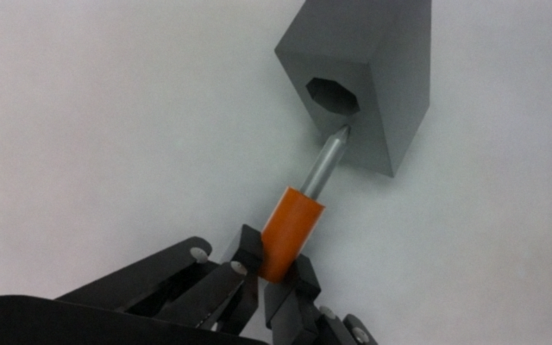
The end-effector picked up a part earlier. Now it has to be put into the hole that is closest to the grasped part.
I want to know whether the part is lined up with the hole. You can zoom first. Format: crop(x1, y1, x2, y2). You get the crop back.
crop(250, 30, 490, 270)
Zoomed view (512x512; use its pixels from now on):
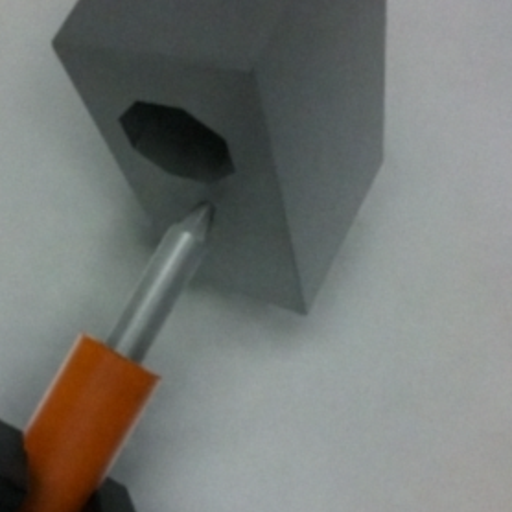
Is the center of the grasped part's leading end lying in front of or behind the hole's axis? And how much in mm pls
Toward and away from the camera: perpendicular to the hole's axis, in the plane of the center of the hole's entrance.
Behind, 9.1 mm
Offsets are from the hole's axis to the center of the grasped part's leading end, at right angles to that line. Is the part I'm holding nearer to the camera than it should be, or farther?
It's farther than it should be.
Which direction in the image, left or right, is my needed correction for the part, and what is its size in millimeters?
Left, 8.2 mm
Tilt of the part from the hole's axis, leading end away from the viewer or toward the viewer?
Toward
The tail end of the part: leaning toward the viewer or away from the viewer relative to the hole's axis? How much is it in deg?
Away, 12°
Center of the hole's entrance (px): [175, 144]
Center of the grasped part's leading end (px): [209, 202]
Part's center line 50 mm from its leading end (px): [42, 491]
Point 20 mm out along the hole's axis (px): [104, 268]
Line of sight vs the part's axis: 77°
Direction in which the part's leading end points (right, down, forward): [0.50, -0.87, -0.03]
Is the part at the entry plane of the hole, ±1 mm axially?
Yes
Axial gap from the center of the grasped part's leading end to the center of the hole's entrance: 0.9 mm
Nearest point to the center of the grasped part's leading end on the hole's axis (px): [172, 150]
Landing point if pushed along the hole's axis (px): [211, 197]
